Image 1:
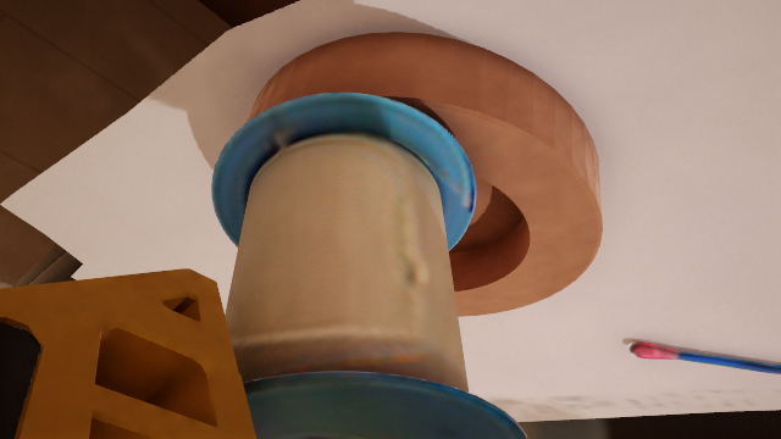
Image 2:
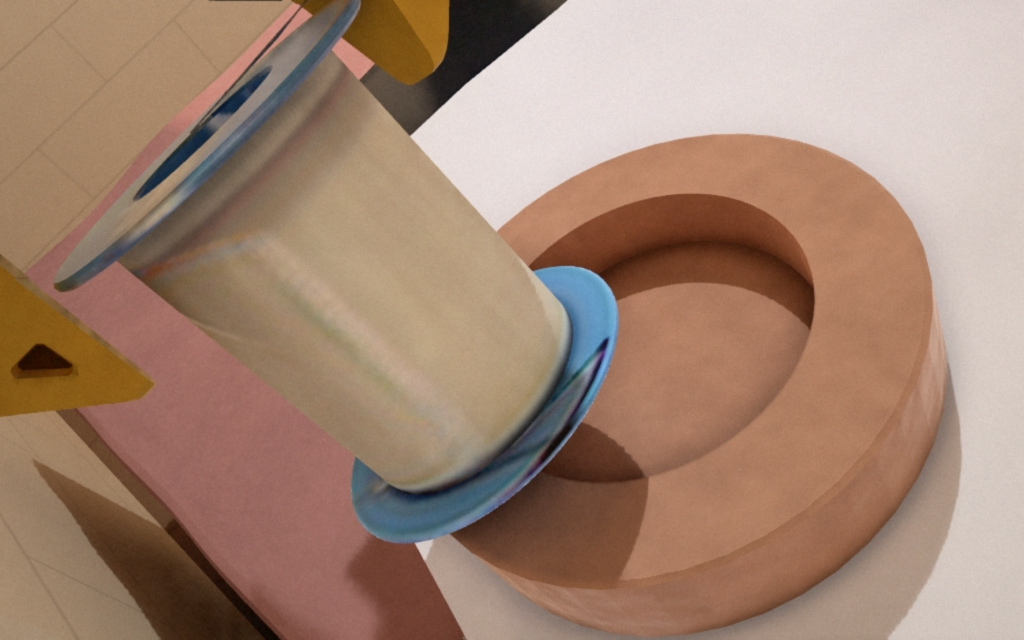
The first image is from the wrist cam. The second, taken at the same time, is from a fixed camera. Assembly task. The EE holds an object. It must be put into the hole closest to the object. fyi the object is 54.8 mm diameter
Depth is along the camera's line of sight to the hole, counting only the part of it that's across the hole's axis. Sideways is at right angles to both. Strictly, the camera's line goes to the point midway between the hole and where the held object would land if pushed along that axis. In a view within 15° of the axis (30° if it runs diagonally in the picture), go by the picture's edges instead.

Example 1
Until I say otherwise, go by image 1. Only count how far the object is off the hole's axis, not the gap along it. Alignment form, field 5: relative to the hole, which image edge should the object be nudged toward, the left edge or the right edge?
Right edge

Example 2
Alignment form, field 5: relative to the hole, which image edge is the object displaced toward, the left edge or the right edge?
Left edge

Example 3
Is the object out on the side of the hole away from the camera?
No

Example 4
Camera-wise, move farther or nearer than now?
Farther

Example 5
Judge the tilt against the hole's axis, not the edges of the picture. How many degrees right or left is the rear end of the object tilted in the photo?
10° right.

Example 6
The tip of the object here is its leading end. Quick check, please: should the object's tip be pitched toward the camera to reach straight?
Yes

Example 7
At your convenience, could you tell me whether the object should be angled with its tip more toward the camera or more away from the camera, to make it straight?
Toward

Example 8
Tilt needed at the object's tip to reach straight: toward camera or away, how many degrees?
Toward, 12°
